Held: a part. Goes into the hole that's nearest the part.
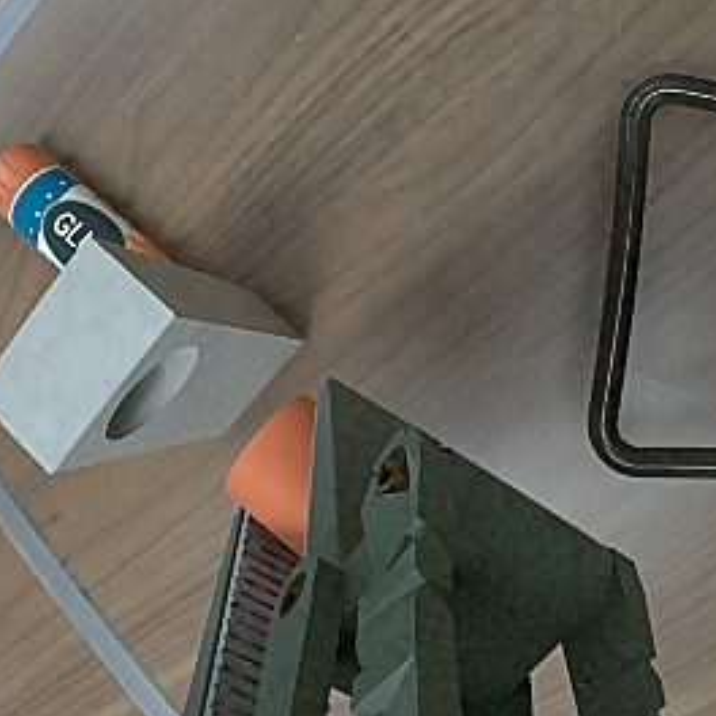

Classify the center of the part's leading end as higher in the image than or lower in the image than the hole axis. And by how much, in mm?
Higher, 9.5 mm
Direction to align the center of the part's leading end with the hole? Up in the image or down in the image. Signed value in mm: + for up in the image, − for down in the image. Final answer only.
-9.5
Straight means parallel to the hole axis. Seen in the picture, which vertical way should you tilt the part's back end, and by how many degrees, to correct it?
Down, 3°
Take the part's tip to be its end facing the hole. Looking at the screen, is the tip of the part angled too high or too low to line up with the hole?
Too low
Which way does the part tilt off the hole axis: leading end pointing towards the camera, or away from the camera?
Away
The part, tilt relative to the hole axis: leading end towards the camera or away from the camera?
Away
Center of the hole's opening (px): (152, 394)
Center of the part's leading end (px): (267, 443)
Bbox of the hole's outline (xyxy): [106, 346, 198, 440]
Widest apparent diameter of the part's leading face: 127 px
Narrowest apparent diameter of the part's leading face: 28 px
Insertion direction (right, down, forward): [-0.72, -0.69, 0.08]
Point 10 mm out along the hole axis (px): (184, 424)
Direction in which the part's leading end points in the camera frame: [-0.75, -0.65, 0.16]
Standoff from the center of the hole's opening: 26.1 mm
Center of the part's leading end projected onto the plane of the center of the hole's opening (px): (182, 363)
